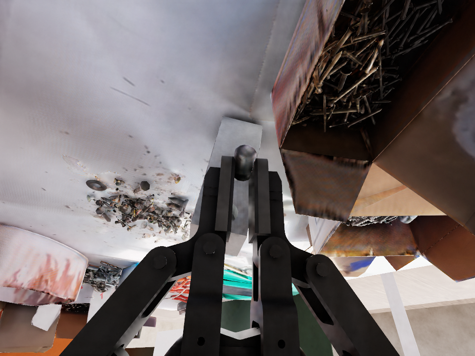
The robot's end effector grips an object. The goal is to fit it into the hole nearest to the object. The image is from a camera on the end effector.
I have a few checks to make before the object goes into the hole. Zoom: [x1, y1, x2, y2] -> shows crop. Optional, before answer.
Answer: [170, 110, 290, 230]
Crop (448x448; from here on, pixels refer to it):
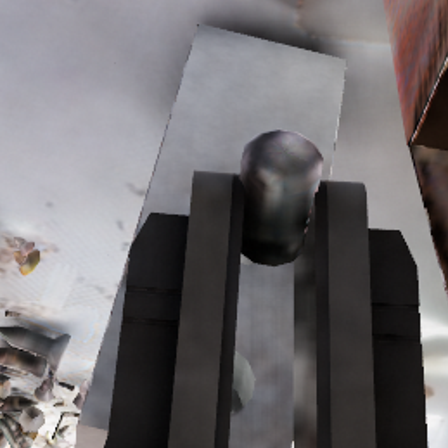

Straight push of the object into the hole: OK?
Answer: No. Swing the object's tail end 4.9° to the right, pivoting on its leading end. Move the object 1.6 mm to the left and 9.8 mm nearer to the camera. Then guide it straight in.
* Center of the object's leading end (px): [269, 235]
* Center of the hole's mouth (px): [214, 379]
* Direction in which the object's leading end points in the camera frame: [-0.08, 0.58, 0.81]
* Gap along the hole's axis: 25.1 mm
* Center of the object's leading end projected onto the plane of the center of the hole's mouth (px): [240, 330]
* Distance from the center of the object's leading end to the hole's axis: 10.0 mm
